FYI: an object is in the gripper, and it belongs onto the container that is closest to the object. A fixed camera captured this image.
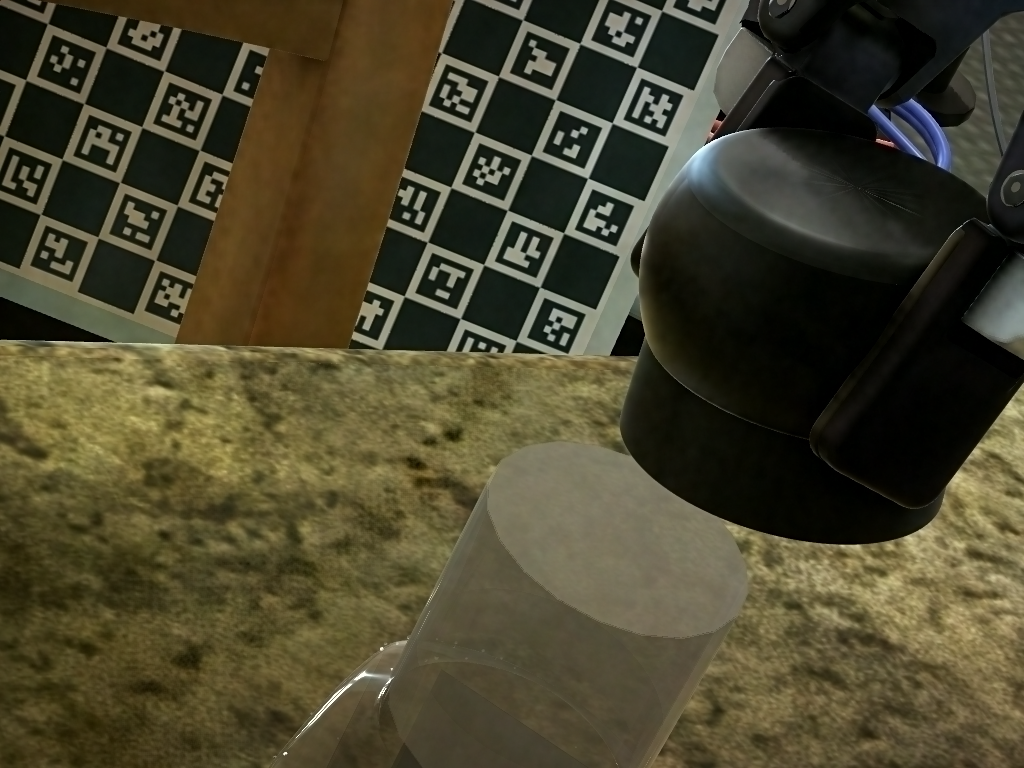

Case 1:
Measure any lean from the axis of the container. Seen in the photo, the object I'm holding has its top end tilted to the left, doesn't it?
Yes

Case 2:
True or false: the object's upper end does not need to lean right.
false

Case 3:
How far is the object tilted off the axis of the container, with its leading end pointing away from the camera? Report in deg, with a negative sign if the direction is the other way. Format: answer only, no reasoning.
-5

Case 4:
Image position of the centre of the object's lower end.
[780, 458]

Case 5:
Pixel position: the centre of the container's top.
[618, 536]

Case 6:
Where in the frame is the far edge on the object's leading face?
[816, 395]

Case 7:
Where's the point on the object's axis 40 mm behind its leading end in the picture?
[850, 209]

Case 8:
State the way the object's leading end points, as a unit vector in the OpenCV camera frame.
[-0.21, 0.87, 0.45]

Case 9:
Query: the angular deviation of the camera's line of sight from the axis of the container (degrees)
55 deg

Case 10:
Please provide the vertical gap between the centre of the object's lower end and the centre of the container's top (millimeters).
23.7 mm

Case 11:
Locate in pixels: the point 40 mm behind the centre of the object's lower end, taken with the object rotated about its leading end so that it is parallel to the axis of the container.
[901, 243]

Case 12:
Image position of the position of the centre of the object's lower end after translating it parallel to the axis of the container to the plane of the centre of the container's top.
[713, 576]
